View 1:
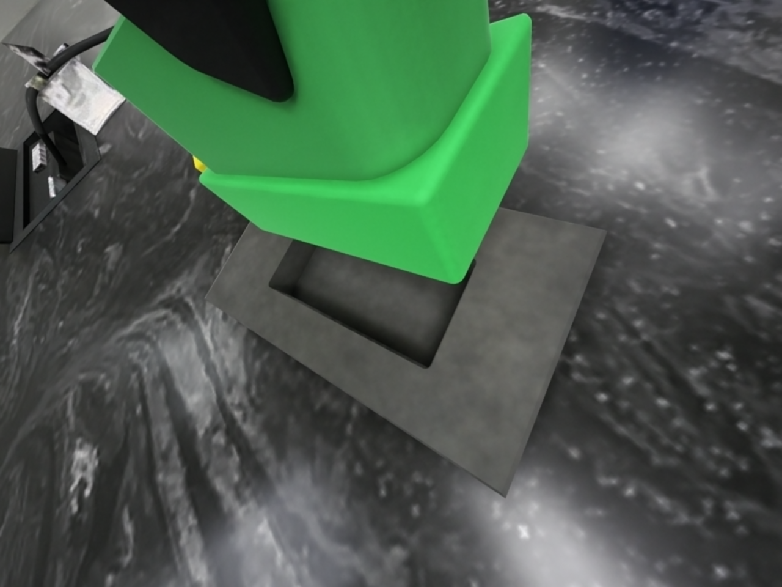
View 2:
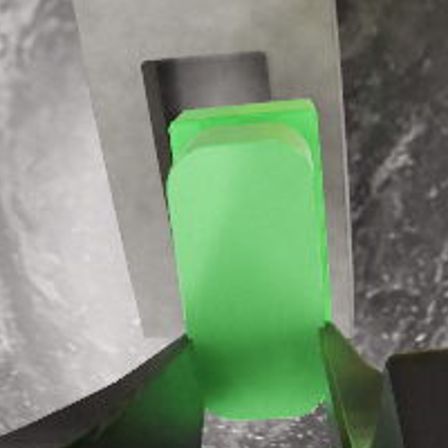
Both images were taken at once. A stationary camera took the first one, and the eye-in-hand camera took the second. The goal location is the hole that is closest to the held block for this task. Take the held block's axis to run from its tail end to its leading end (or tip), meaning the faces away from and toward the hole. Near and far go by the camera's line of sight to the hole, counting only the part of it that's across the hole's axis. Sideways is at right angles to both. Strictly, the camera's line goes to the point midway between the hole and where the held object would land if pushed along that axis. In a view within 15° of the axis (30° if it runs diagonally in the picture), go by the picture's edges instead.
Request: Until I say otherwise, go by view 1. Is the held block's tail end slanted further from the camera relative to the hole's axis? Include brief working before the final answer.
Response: If it were straight, the held block would be seen about 45° from end-on
It's seen about 57° from end-on
Its tail end leans 57 - 45 = 12° further from the camera, so its leading end points nearer to the camera
So: yes

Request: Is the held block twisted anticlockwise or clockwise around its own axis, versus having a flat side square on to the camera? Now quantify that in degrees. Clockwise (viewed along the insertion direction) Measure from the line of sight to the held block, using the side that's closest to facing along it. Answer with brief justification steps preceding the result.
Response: Across its leading end, its midline runs from (329, 249) to (394, 148)
Square to the camera, that would run from (312, 234) to (418, 155)
So it's rolled about 34° anticlockwise
So: anticlockwise, 34°
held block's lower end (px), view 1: (363, 195)
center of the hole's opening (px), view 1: (358, 274)
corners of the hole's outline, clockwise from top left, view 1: (310, 207), (478, 259), (428, 371), (267, 285)
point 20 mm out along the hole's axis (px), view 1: (325, 246)
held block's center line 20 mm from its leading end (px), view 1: (306, 111)
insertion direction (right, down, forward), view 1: [0.31, 0.28, 0.91]
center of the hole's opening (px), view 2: (218, 170)
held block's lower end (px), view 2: (259, 231)
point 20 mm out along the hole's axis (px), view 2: (203, 203)
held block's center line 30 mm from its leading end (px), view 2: (253, 276)
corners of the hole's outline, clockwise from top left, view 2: (139, 61), (265, 50), (289, 269), (178, 271)
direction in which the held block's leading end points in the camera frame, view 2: [0.07, -0.28, 0.96]
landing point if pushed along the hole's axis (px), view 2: (270, 188)
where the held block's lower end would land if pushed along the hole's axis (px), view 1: (393, 242)

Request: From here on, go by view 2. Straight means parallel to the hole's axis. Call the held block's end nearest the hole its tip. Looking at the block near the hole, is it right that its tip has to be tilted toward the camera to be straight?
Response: Yes
